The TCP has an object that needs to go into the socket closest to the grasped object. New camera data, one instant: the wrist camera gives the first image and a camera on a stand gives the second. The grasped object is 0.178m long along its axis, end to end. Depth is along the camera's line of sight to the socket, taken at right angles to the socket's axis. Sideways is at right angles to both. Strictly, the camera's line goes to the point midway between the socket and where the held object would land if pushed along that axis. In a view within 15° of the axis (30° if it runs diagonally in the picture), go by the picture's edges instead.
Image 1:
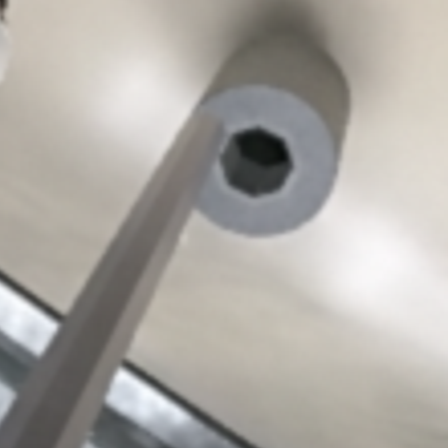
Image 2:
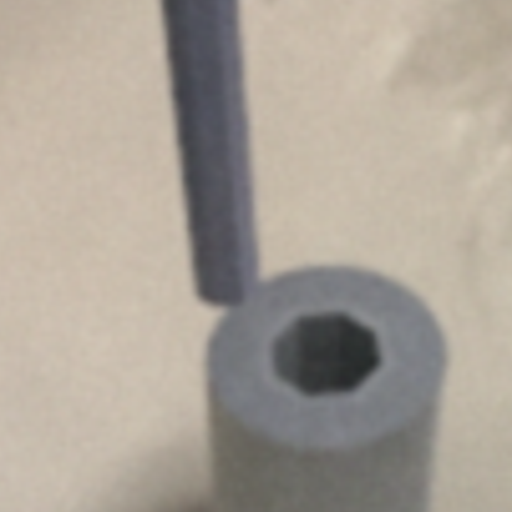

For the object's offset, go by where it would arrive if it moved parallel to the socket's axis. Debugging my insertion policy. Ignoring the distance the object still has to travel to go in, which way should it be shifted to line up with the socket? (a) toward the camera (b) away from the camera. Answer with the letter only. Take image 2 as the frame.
b

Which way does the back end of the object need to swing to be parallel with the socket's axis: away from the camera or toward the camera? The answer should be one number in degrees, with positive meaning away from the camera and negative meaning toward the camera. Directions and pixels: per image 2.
-3

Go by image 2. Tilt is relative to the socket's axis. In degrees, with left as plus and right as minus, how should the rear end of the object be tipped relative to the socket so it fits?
-3°

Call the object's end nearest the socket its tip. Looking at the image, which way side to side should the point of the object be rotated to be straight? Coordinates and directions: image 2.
Left
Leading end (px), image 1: (204, 132)
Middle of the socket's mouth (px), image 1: (256, 162)
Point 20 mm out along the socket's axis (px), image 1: (240, 199)
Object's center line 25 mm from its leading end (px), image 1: (183, 170)
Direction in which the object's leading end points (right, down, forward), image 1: [0.11, -0.15, 0.98]
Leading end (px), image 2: (227, 288)
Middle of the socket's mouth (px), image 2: (325, 353)
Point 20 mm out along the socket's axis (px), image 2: (329, 225)
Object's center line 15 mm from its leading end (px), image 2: (216, 177)
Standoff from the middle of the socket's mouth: 15.8 mm
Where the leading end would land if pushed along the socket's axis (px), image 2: (231, 385)
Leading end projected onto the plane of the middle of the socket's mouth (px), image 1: (218, 106)

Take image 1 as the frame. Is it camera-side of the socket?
Yes.

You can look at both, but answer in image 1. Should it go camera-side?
No.
